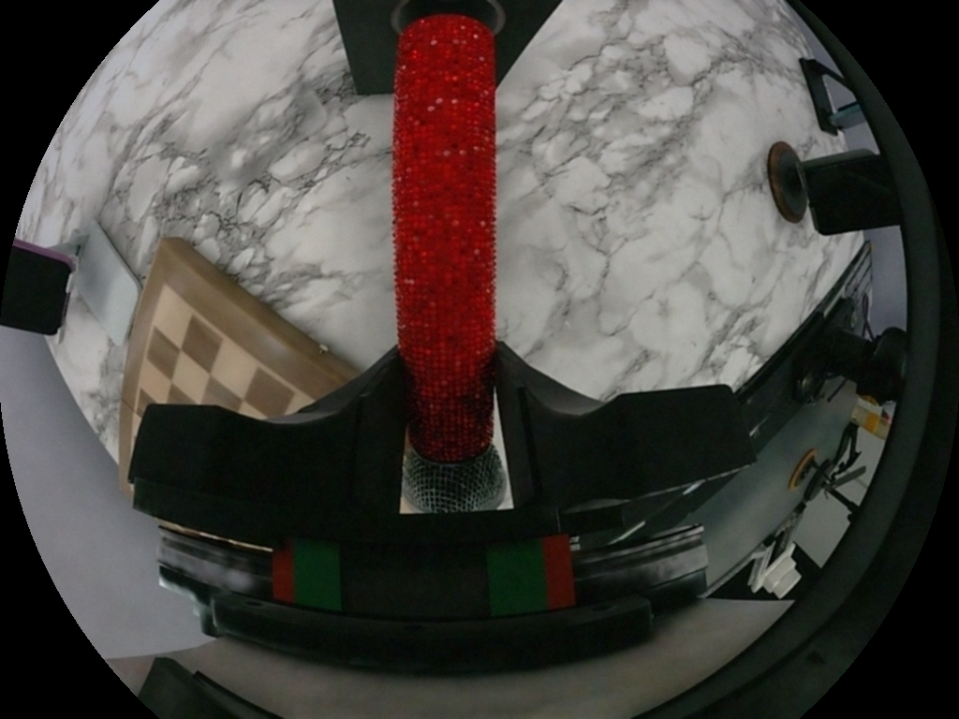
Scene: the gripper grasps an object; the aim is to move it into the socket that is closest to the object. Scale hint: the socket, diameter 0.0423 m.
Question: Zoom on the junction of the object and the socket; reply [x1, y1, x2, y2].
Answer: [200, 0, 650, 450]
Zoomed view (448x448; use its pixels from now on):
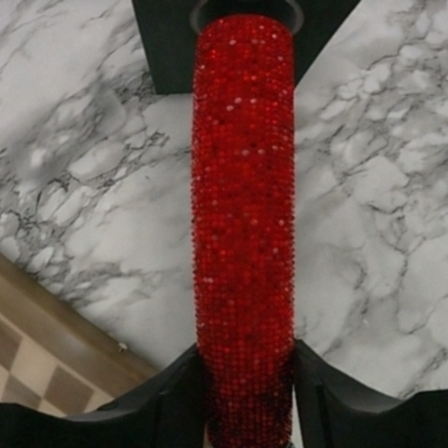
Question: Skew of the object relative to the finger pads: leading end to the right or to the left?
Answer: right
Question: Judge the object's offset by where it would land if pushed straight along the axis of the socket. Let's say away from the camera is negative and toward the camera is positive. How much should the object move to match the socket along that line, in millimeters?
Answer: +2.0 mm
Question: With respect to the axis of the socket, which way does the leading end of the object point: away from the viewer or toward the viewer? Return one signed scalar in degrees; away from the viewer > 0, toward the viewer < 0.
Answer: -1
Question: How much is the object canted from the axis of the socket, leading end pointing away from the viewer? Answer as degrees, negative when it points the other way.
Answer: -1
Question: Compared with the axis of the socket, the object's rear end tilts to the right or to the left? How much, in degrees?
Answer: 0°
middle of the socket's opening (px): [246, 20]
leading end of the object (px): [245, 37]
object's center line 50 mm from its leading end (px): [243, 136]
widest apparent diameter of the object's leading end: 91 px
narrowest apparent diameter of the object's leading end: 45 px
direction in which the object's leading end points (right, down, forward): [0.00, -0.94, -0.34]
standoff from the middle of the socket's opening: 9.0 mm
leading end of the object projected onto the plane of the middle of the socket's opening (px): [245, 22]
